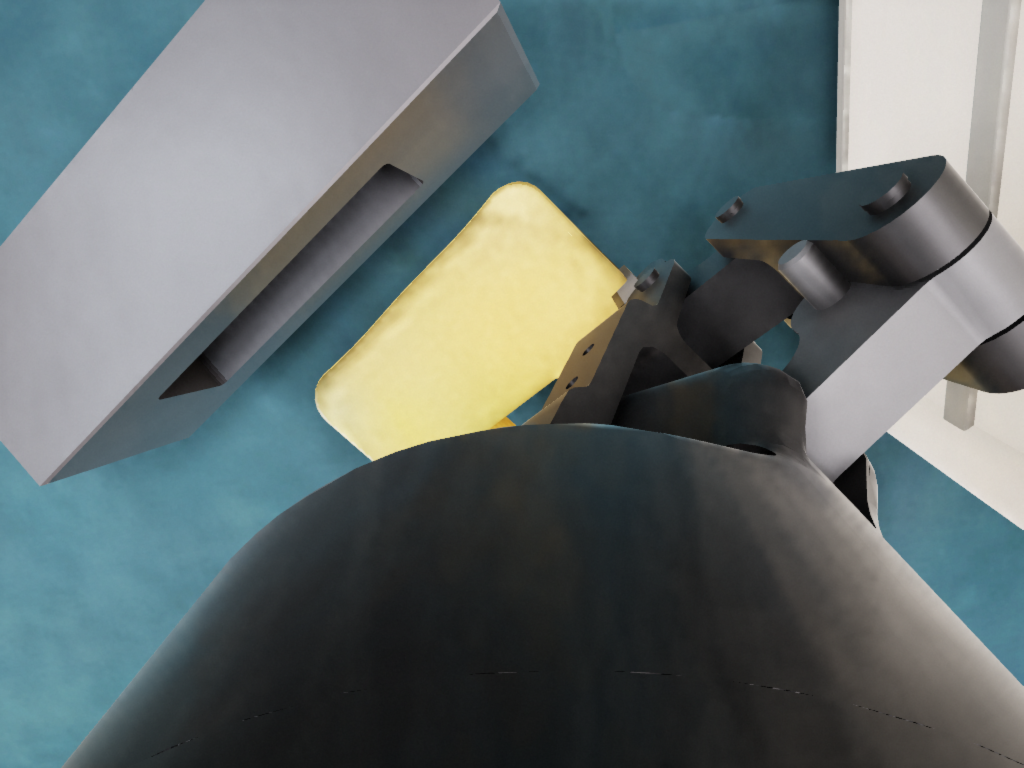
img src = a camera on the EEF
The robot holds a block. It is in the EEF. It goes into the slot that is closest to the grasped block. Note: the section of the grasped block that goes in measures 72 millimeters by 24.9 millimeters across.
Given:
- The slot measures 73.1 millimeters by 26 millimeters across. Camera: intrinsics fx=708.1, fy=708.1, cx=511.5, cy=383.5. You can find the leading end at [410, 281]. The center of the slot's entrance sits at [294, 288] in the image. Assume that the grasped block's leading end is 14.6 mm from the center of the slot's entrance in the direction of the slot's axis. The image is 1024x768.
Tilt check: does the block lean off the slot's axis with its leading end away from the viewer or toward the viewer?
Toward
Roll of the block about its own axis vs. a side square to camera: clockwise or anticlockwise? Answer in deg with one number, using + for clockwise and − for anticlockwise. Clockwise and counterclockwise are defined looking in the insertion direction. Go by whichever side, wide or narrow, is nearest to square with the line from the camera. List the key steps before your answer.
Across its leading end, its midline runs from [323, 376] to [505, 178]
Square to the camera, that would run from [317, 382] to [503, 180]
So it's rolled about 13° anticlockwise
Answer: -13
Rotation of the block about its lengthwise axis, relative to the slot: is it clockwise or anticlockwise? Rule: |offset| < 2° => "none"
none
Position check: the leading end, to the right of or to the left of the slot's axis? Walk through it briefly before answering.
Leading end at [410, 281], slot at [294, 288]
Gap along the axis ≈ 14.6 mm
Pushed straight in, it lands at [369, 235]
Its miss has a component of 91.2 px to the right
Scale that way ≈ 4.33 px/mm
Offset = 91.2 / 4.33 = 21.1 mm
Answer: Right
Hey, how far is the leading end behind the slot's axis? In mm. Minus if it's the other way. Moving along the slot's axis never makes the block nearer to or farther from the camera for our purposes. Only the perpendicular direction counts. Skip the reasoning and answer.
6.1
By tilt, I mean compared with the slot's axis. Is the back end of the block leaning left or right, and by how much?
Right, 7°
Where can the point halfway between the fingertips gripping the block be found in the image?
[546, 398]
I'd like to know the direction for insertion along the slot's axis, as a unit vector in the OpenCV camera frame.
[-0.66, -0.75, 0.02]
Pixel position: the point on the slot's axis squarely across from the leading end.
[336, 336]
